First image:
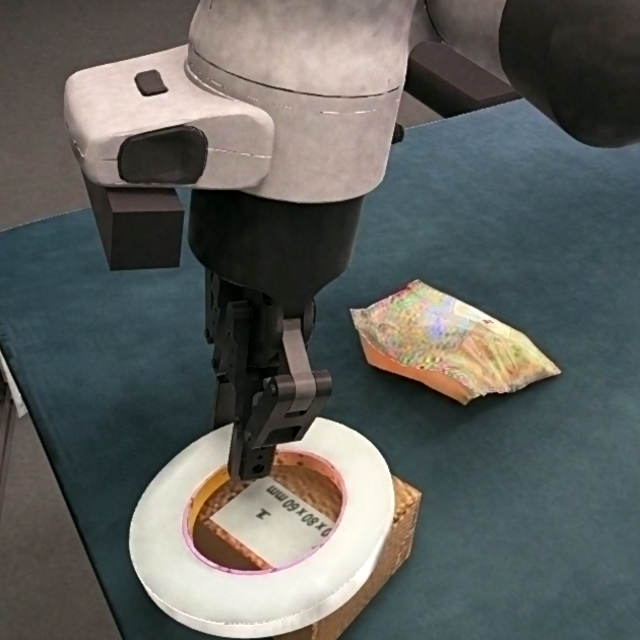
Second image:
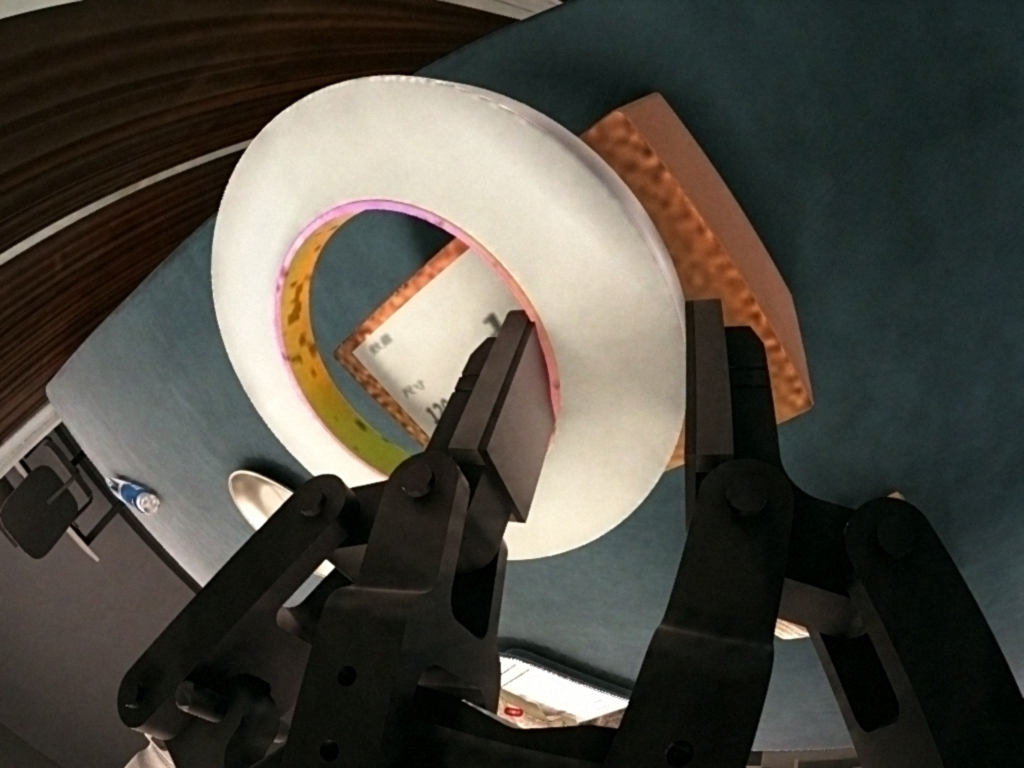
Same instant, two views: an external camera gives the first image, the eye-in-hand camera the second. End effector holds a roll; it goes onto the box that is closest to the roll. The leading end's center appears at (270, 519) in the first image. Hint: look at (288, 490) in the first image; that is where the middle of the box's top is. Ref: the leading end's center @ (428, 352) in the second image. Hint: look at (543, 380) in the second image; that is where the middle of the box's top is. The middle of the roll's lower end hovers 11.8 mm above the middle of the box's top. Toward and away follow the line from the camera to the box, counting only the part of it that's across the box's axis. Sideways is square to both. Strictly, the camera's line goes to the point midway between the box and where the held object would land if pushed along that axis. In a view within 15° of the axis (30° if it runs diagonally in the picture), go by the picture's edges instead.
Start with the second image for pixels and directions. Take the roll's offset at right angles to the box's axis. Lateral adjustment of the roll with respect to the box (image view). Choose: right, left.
Right
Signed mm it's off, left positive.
28 mm
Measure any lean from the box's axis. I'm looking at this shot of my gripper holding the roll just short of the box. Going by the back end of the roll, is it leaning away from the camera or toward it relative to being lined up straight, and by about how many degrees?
Toward the camera, 4°
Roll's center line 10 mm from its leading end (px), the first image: (268, 506)
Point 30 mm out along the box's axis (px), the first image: (287, 452)
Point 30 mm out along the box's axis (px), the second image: (503, 460)
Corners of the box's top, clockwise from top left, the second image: (329, 356), (610, 96), (820, 413), (506, 529)
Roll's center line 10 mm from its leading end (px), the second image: (408, 373)
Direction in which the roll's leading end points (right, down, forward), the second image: [0.31, -0.52, 0.79]
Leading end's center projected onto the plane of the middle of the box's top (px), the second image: (448, 329)
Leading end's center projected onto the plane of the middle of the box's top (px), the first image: (271, 534)
